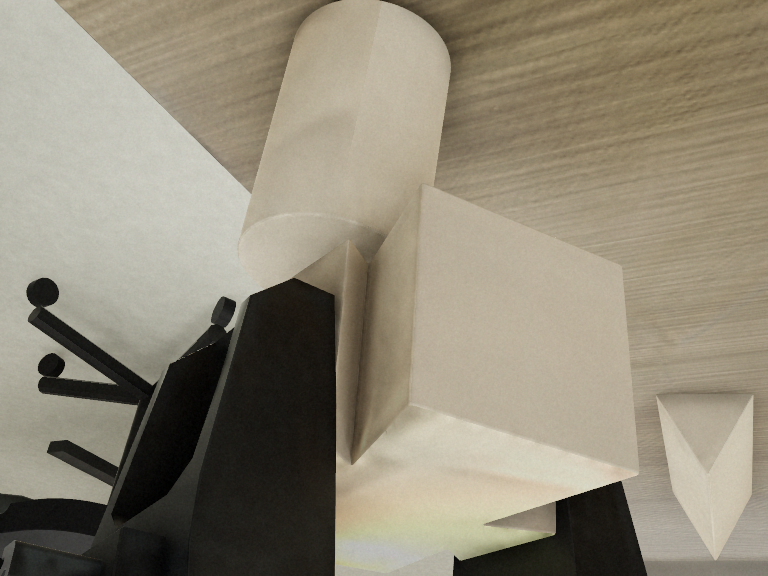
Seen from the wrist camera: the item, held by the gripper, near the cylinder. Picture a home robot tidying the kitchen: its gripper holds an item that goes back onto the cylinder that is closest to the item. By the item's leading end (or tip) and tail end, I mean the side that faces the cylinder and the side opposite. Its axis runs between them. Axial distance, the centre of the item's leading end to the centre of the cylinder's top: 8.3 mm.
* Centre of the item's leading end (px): (412, 324)
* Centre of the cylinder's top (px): (327, 269)
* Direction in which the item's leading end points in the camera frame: [0.06, -0.85, 0.53]
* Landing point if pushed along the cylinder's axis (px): (419, 278)
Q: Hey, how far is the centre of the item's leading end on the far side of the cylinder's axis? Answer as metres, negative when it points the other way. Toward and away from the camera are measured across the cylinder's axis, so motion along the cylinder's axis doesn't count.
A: -0.002
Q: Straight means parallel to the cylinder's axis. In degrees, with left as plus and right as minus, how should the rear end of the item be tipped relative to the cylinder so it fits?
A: +5°
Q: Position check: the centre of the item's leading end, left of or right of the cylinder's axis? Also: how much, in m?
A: Right, 0.015 m
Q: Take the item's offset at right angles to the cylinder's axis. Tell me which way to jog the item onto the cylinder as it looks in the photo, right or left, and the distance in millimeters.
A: Left, 15 millimeters
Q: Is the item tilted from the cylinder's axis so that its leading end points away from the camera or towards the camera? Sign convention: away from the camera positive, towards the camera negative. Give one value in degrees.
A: 1
